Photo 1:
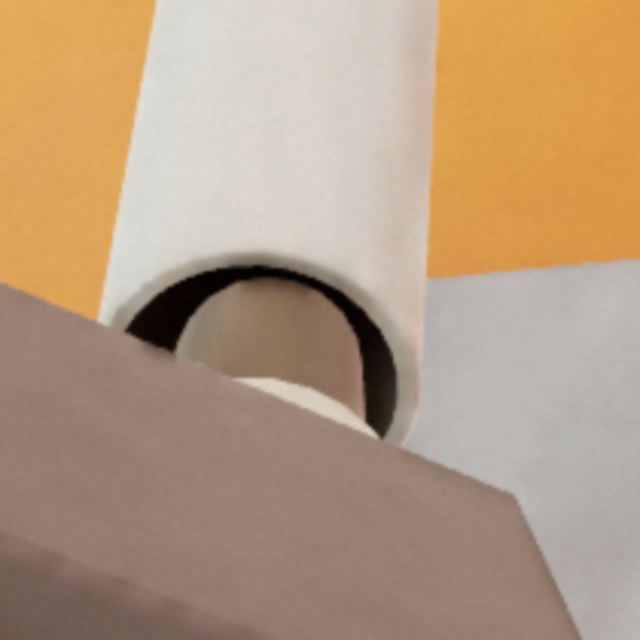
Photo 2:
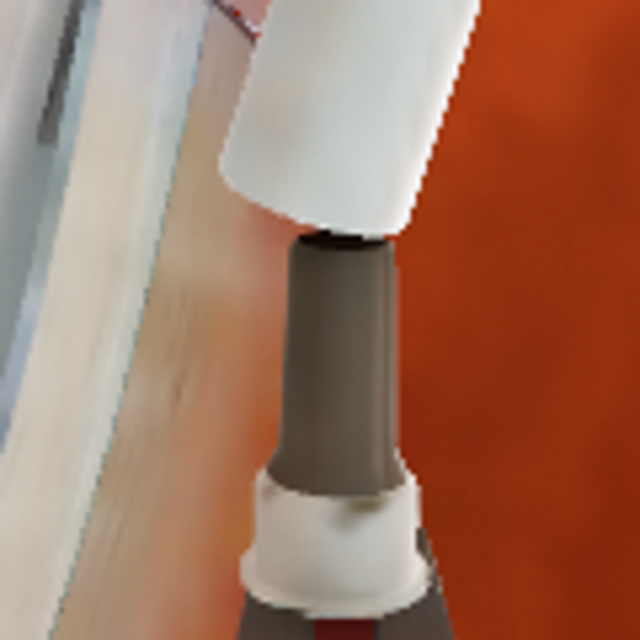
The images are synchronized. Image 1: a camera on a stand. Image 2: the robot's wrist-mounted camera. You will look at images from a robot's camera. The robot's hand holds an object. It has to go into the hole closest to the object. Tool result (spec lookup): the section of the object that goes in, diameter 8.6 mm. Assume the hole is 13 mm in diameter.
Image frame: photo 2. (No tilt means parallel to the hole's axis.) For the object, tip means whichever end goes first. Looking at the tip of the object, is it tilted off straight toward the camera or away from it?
Away
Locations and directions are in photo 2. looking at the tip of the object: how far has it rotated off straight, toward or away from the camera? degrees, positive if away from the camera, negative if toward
+3°
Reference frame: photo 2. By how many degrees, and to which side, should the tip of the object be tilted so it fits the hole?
16° to the right
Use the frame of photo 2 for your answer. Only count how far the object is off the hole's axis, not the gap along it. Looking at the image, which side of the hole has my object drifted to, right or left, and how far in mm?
Right, 3.3 mm
